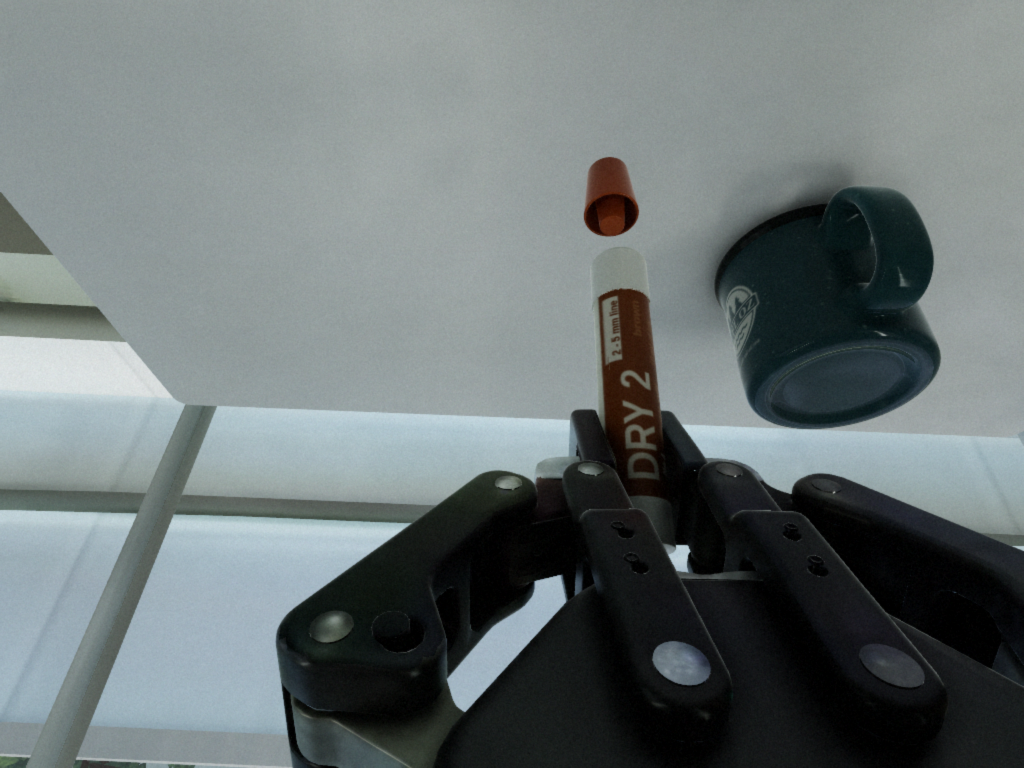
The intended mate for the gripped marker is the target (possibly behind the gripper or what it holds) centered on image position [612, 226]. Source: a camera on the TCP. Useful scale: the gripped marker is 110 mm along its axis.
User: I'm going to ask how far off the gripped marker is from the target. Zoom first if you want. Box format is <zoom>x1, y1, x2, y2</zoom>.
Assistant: <zoom>560, 180, 720, 340</zoom>
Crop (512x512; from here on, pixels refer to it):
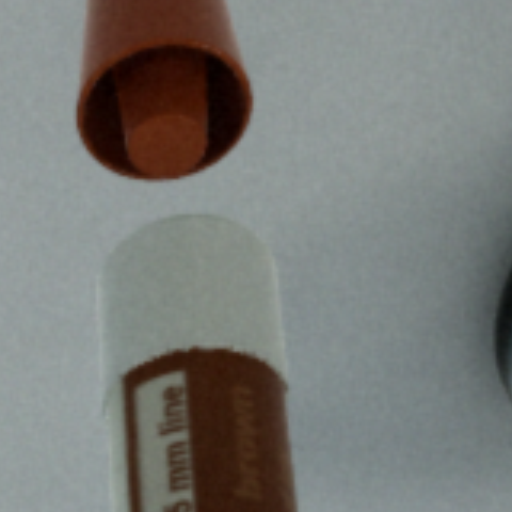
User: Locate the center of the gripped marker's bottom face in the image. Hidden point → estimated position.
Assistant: (184, 271)
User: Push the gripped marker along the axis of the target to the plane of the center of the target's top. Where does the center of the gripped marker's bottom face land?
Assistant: (172, 148)
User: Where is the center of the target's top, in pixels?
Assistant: (167, 147)
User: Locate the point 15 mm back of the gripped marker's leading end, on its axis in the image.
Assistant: (195, 390)
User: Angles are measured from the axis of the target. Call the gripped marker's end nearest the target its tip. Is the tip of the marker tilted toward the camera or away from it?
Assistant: toward
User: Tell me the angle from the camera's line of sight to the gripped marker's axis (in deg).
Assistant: 49
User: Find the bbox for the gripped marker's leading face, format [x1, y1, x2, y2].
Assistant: [95, 208, 274, 328]
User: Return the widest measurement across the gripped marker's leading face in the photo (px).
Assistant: 179
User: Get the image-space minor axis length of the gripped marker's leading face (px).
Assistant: 118
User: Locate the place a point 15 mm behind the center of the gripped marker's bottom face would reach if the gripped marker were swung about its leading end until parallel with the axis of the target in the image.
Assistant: (195, 381)
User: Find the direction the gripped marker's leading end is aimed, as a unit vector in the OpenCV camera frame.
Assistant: [0.03, -0.87, 0.50]
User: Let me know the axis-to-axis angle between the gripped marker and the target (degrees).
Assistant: 5
